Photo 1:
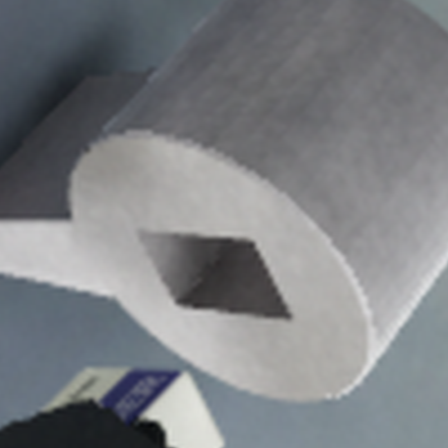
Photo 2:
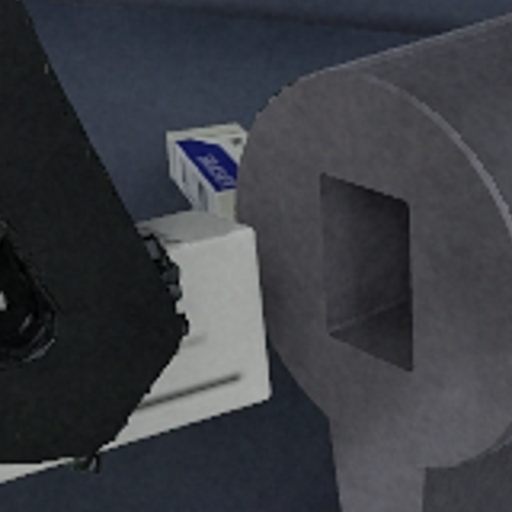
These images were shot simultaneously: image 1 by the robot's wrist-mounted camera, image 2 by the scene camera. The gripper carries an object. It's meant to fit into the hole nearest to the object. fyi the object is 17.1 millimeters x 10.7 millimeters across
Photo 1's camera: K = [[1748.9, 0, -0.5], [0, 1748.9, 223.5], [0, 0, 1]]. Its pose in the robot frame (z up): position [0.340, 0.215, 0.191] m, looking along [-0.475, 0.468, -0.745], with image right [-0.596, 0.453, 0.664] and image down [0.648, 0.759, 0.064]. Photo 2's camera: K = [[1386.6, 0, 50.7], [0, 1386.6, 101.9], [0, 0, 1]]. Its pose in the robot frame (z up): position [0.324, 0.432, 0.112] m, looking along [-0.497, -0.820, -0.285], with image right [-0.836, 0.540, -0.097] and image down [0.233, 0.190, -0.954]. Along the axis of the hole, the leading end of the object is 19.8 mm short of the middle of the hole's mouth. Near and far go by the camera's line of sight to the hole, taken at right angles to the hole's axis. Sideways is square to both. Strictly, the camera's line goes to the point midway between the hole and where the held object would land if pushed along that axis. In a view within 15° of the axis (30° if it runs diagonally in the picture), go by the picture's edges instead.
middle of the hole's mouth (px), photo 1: (212, 274)
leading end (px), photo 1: (154, 404)
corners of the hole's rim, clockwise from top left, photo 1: (133, 229), (252, 239), (295, 321), (176, 306)
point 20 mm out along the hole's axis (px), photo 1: (121, 387)
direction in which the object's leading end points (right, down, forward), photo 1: [0.63, -0.54, 0.55]
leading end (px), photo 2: (234, 300)
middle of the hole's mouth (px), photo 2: (365, 271)
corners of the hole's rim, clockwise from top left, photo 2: (318, 172), (409, 201), (414, 374), (326, 334)
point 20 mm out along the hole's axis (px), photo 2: (220, 330)
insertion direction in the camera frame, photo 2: [0.84, -0.23, 0.50]
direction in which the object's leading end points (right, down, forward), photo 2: [0.90, -0.18, 0.39]
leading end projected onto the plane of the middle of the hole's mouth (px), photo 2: (380, 243)
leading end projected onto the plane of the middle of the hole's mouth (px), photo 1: (244, 291)
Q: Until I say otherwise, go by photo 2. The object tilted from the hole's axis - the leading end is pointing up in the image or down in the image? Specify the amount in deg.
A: down, 5 degrees
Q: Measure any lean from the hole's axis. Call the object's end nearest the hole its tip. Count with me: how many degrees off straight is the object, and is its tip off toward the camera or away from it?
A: 6 degrees, toward the camera.
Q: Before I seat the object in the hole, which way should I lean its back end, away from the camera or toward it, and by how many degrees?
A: Toward the camera, by 6 degrees.
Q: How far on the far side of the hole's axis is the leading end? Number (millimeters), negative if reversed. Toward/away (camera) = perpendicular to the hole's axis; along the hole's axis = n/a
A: -4
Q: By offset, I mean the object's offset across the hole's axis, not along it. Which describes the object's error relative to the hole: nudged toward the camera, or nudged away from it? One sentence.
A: It's nudged toward the camera.
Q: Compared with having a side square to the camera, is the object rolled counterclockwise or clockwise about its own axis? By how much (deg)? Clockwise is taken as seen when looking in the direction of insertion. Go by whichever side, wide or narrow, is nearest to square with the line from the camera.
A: clockwise, 21 degrees
